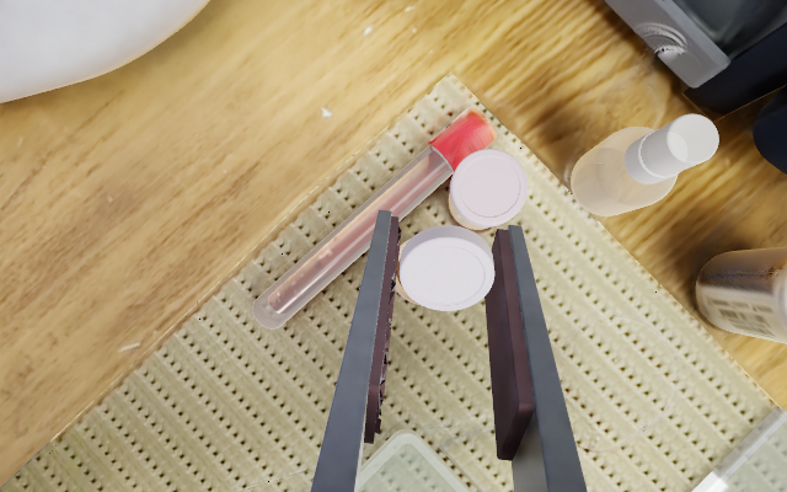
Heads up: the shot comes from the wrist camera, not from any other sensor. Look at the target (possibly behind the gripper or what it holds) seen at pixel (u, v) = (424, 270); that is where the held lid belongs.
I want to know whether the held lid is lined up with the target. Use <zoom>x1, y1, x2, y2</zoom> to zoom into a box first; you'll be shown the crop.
<zoom>340, 140, 530, 330</zoom>
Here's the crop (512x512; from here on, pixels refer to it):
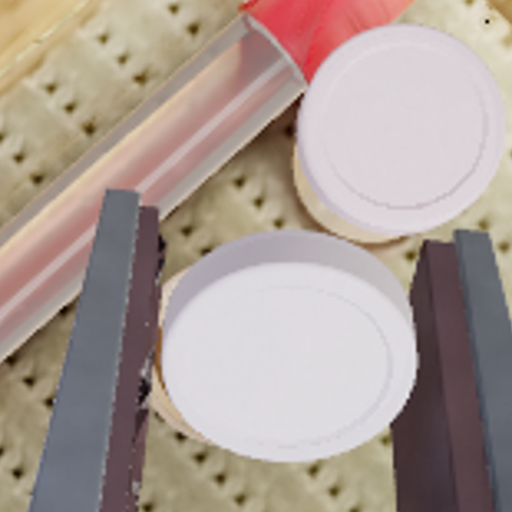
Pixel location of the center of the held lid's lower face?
(287, 332)
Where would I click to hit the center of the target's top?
(228, 351)
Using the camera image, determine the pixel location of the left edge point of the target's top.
(134, 351)
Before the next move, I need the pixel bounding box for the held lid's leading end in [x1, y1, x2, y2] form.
[163, 228, 413, 426]
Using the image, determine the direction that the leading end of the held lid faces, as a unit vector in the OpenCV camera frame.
[0.06, -0.59, 0.81]
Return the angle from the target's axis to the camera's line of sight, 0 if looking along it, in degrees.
1 degree
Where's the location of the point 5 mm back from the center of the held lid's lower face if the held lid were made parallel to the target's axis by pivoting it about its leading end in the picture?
(290, 330)
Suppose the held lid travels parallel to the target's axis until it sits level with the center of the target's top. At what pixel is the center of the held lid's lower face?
(272, 338)
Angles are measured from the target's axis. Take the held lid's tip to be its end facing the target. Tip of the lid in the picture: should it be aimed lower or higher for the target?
lower
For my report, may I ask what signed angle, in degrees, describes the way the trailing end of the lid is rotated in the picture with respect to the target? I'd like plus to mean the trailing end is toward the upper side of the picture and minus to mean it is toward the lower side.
-39°
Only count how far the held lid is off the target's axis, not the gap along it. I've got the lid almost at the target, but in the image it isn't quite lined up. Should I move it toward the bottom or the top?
bottom
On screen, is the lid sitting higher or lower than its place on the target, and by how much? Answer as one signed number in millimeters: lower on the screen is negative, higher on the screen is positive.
+1.4 mm
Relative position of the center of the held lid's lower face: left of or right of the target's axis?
Right
